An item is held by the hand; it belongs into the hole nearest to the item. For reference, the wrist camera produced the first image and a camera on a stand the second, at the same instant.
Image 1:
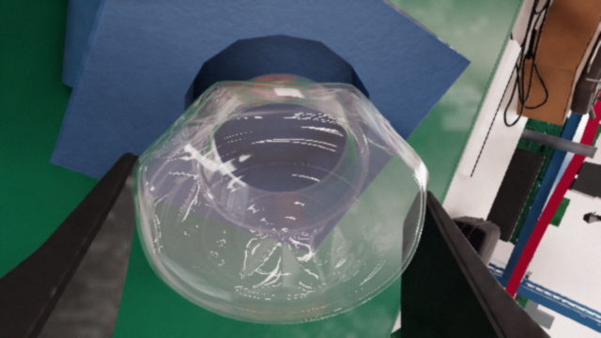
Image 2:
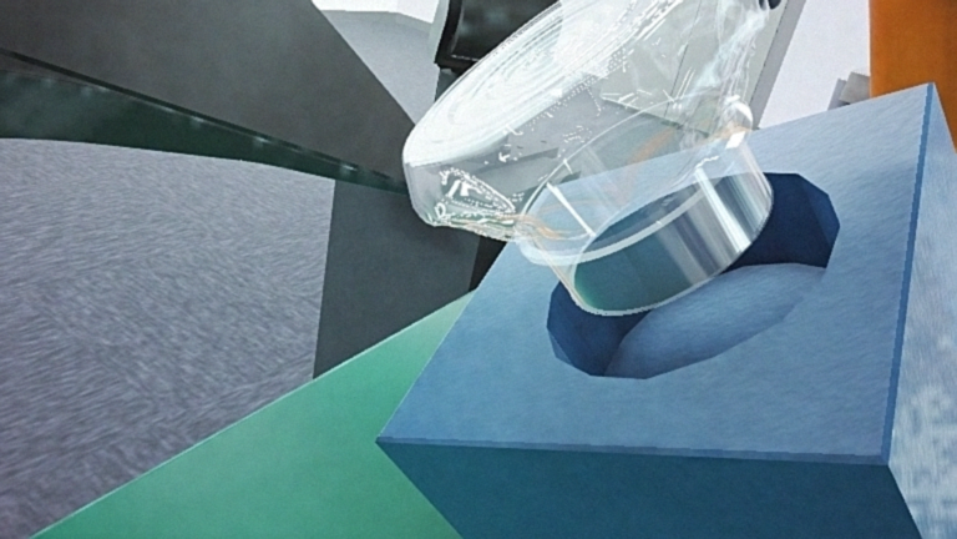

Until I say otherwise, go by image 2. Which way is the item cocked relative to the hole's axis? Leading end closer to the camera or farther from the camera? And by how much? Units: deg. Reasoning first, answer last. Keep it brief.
If it were straight, the item would be seen about 60° from end-on
It's seen about 61° from end-on
Its rear end leans 61 - 60 = 1° farther from the camera, so its leading end points closer to the camera
Answer: Closer, 1°

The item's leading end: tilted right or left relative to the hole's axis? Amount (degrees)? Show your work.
Leading end at (663, 236)
30 mm back along its center line: (581, 107)
If it were straight, that would be at (589, 103)
The difference has a component of 9.7 px left
At about 5.98 px/mm, that's 9.7 / 5.98 = 1.6 mm
Its rear end leans asin(1.6 / 30) = 3° that way, so its leading end points right
Answer: Right, 3°

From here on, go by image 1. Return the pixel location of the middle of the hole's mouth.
(278, 128)

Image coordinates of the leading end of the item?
(280, 139)

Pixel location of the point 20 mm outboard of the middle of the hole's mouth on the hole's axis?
(283, 164)

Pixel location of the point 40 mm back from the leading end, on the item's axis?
(282, 233)

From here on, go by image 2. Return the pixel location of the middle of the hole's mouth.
(678, 264)

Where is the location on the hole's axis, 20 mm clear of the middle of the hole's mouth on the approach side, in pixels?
(632, 182)

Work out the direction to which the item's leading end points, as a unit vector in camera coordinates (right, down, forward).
[0.57, 0.72, 0.39]

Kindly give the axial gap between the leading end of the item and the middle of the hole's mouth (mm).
7.1 mm

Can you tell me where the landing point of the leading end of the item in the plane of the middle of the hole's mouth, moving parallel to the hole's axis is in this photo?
(679, 264)

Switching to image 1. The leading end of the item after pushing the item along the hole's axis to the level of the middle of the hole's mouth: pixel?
(279, 128)

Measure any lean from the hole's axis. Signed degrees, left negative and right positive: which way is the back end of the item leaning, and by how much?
-3°

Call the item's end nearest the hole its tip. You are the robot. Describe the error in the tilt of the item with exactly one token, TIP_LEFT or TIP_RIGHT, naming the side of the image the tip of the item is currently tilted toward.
TIP_RIGHT
